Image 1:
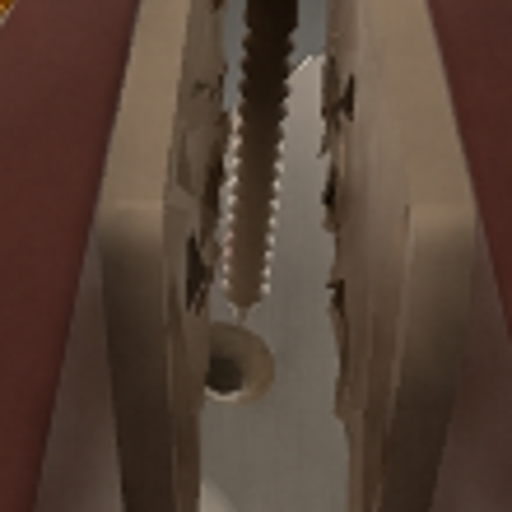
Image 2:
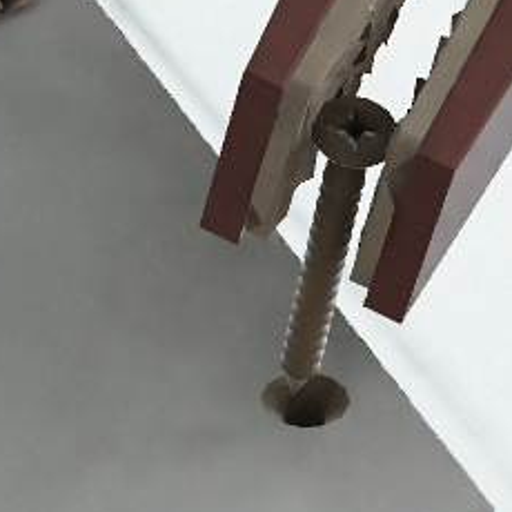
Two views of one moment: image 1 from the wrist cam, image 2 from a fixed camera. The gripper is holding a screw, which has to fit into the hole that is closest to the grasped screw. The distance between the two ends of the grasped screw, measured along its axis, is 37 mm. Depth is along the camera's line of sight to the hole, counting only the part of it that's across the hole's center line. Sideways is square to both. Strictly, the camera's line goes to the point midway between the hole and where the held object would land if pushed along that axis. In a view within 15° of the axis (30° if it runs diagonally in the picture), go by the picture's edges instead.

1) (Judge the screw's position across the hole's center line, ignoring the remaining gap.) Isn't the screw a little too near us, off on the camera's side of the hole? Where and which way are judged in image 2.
Yes
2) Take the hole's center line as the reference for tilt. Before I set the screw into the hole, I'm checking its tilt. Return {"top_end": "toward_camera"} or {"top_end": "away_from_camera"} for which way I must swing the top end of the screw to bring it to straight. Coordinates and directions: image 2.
{"top_end": "away_from_camera"}
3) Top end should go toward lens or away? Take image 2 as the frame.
away
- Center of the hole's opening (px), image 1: (228,363)
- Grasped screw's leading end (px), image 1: (240,328)
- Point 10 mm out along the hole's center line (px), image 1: (261,305)
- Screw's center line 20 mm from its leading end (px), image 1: (259,141)
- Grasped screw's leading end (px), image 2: (292,396)
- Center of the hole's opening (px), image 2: (305,399)
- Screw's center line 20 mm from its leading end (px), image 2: (325,254)
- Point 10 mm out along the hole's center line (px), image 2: (309,308)
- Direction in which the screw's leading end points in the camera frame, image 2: [-0.16, 0.64, 0.75]
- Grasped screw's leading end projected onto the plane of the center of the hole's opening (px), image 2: (291,414)
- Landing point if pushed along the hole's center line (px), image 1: (234,339)
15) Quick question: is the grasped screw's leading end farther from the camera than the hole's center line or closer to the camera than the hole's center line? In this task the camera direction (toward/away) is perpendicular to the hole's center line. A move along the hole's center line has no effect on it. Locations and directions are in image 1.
Farther
